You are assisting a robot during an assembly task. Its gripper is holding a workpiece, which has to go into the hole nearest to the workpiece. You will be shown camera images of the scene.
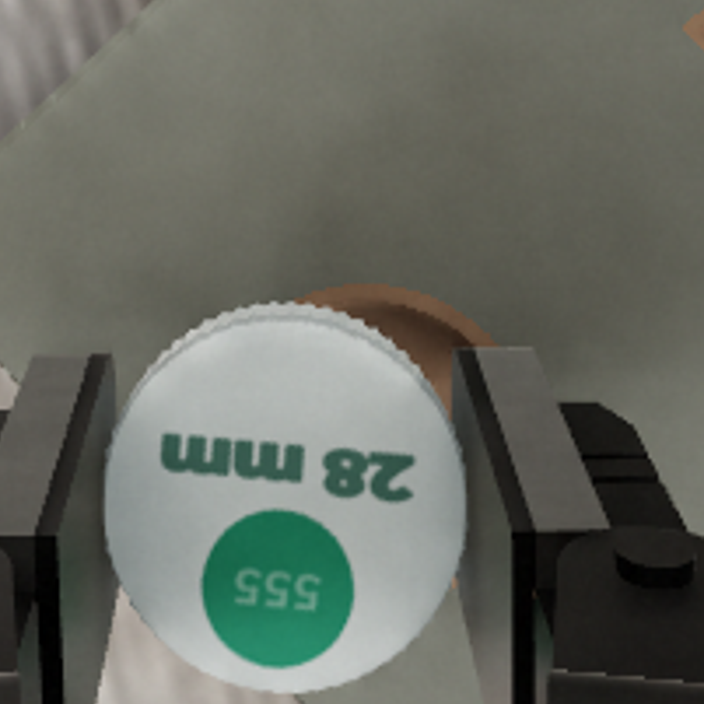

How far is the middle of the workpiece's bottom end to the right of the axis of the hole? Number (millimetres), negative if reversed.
-7.5
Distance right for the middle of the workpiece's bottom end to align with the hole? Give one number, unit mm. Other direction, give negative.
7.5
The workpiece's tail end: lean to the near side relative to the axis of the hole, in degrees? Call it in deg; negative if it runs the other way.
15
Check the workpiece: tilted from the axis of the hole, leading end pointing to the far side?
Yes
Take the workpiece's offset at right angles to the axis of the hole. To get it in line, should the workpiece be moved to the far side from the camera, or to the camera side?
To the far side from the camera, 7.4 mm.
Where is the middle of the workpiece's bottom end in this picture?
(284, 477)
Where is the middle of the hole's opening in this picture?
(371, 445)
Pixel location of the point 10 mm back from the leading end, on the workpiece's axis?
(284, 493)
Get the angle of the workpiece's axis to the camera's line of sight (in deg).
7 deg
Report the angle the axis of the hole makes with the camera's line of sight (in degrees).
21 deg
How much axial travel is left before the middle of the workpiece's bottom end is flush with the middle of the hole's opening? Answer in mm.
31.9 mm
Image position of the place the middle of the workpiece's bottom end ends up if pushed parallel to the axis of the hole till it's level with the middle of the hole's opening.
(315, 364)
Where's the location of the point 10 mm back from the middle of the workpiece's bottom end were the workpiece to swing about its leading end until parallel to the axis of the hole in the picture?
(272, 522)
